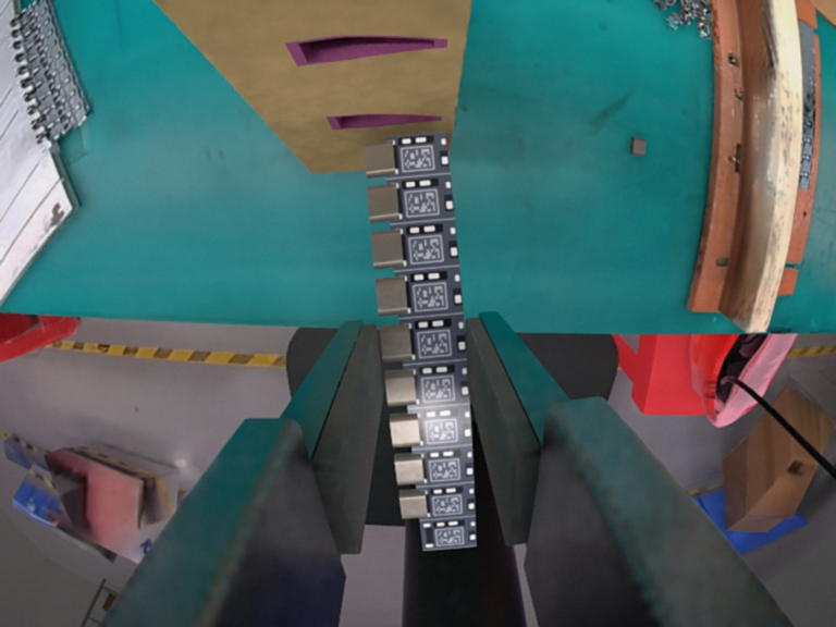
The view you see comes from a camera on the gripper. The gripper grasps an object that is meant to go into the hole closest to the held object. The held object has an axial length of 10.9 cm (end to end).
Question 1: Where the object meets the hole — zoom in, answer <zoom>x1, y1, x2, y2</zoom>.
<zoom>220, 60, 600, 440</zoom>
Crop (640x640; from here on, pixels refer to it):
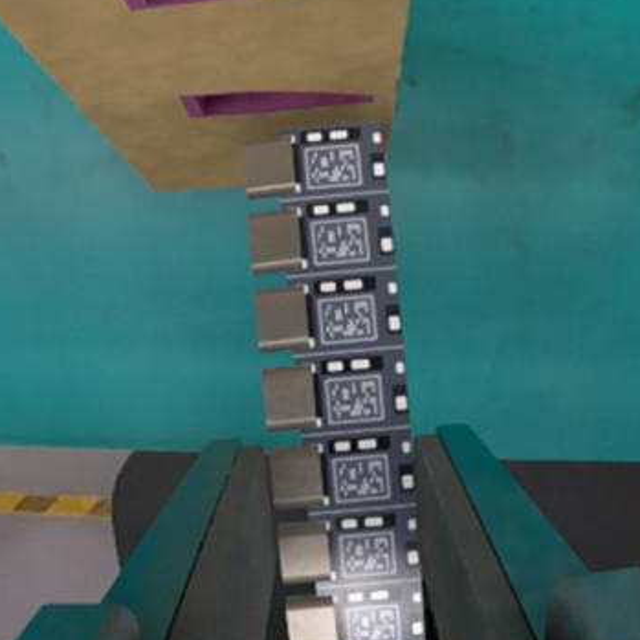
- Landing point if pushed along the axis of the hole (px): (311, 99)
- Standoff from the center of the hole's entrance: 0.005 m
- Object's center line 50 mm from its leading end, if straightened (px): (315, 483)
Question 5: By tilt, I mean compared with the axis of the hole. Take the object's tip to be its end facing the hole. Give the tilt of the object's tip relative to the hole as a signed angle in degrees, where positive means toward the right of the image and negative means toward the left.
-5°
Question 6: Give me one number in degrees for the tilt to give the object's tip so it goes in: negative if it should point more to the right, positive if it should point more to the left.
-5°
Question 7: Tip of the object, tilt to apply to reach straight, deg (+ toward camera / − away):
-3°
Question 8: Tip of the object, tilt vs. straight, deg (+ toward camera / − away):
3°
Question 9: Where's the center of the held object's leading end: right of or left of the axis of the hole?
Right
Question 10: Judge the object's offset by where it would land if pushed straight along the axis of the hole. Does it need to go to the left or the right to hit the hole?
left
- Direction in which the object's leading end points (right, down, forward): [-0.10, -0.99, -0.08]
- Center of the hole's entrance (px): (277, 101)
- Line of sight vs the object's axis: 68°
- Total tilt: 6°
